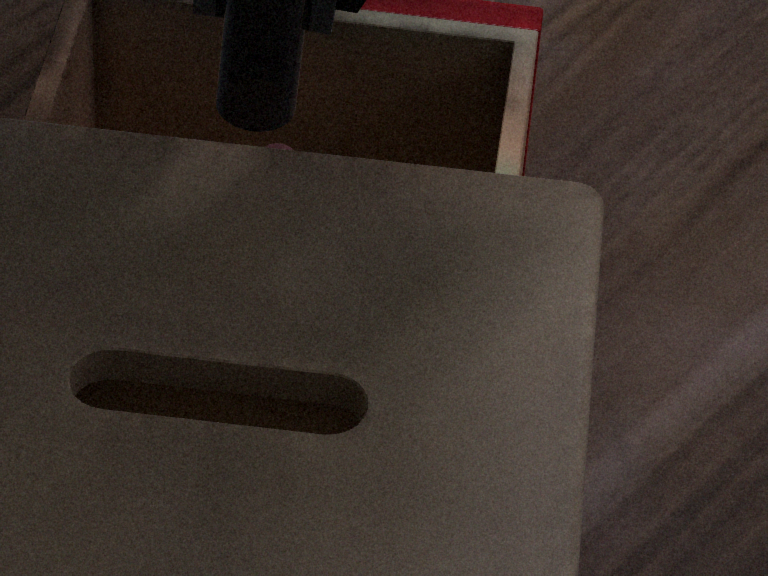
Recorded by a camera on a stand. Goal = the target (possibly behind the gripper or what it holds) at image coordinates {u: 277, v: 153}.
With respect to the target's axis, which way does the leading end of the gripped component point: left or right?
left

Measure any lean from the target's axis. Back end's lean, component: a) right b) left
a

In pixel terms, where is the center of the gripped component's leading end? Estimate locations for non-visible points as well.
[255, 104]

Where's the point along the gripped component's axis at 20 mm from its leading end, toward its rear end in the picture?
[262, 38]

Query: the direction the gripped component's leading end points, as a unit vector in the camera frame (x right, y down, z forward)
[-0.11, 0.70, 0.71]

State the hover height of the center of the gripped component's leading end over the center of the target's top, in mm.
15

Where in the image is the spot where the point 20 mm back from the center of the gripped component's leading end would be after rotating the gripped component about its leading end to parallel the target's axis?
[257, 37]

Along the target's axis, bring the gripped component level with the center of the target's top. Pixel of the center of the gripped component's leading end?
[254, 153]

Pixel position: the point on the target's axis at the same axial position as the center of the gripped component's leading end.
[279, 104]
